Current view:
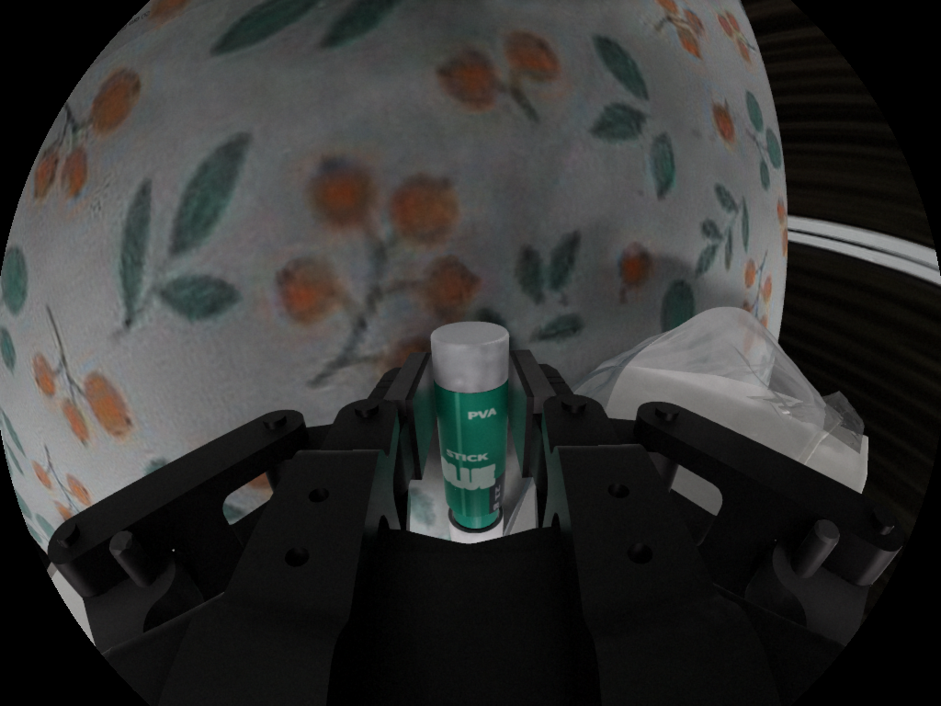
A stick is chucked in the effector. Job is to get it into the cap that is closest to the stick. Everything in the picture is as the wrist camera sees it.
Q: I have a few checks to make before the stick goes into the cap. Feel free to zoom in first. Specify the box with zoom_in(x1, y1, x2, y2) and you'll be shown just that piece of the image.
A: zoom_in(340, 350, 560, 570)
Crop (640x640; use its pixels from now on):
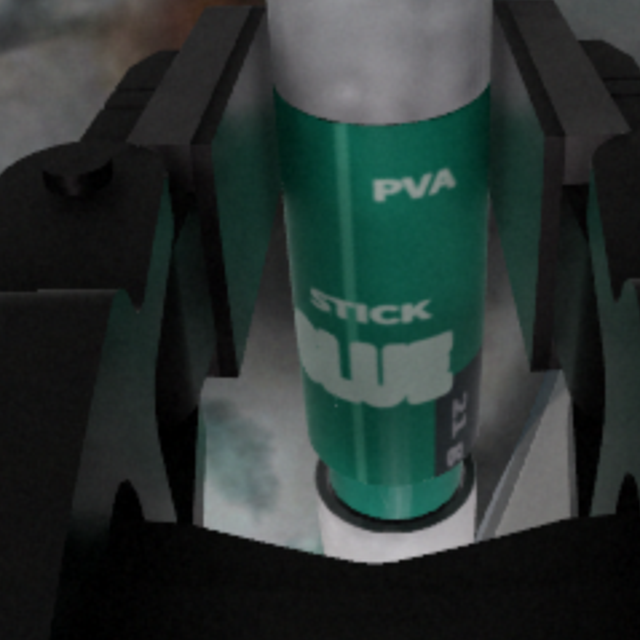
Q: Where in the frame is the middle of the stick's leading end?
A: (395, 469)
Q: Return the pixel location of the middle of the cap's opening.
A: (395, 471)
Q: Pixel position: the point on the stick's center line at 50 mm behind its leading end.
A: (386, 186)
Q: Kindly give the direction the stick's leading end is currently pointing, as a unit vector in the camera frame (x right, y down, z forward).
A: [0.03, 0.93, 0.37]
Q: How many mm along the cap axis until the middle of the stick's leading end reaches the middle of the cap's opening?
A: 2.6 mm
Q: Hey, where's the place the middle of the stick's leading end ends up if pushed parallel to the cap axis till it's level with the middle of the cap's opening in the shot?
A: (395, 480)
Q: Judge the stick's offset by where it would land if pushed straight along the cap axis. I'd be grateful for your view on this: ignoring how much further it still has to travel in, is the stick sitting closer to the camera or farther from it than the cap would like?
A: closer
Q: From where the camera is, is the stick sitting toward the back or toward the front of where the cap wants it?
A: front
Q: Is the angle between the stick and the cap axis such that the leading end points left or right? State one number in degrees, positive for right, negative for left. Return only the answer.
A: 0
